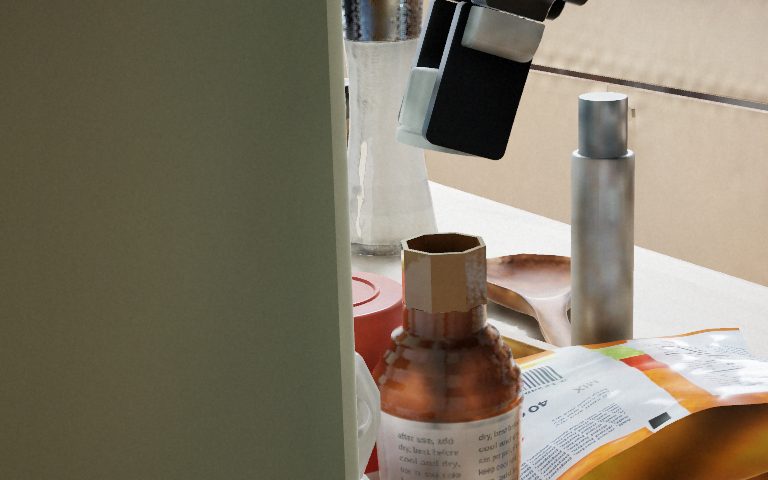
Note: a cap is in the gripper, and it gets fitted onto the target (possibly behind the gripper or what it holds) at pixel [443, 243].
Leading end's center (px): (448, 148)
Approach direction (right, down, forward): [0.03, 0.96, 0.26]
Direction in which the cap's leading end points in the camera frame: [-0.16, 0.98, 0.15]
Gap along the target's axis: 0.026 m
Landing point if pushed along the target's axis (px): (450, 242)
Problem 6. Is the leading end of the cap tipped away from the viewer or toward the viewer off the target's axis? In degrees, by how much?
Toward, 6.7°
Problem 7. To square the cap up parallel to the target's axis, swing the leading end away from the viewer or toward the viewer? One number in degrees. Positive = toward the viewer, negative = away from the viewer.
-6.7
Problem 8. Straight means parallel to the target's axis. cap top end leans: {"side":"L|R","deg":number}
{"side":"R","deg":10.5}
